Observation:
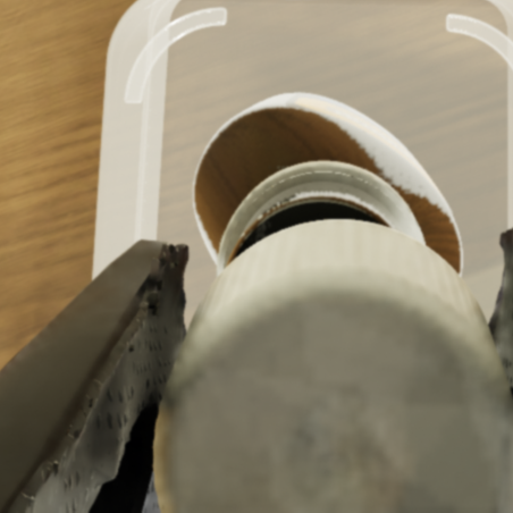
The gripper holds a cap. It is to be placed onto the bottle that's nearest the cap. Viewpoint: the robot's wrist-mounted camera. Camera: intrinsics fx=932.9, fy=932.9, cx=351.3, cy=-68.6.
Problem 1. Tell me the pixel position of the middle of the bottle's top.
[320, 300]

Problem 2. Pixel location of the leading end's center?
[338, 379]

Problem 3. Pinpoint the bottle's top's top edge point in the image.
[320, 196]

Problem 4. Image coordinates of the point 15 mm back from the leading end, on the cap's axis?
[337, 460]

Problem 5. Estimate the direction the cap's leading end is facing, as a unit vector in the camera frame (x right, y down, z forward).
[-0.01, 0.05, 1.00]

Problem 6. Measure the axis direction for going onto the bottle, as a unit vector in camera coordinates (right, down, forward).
[0.00, 0.12, 0.99]

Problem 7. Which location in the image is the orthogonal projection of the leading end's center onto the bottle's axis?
[311, 378]

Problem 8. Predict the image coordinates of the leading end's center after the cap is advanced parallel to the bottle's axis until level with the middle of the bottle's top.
[341, 301]

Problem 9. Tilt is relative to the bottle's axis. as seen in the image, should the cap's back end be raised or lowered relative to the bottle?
it should be raised.

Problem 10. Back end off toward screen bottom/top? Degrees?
Toward screen bottom, 4.1°

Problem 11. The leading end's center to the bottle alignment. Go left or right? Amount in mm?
left, 3 mm

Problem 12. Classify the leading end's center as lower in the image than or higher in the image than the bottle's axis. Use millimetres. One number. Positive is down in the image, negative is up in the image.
0

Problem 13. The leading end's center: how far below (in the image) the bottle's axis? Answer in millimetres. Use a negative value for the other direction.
0
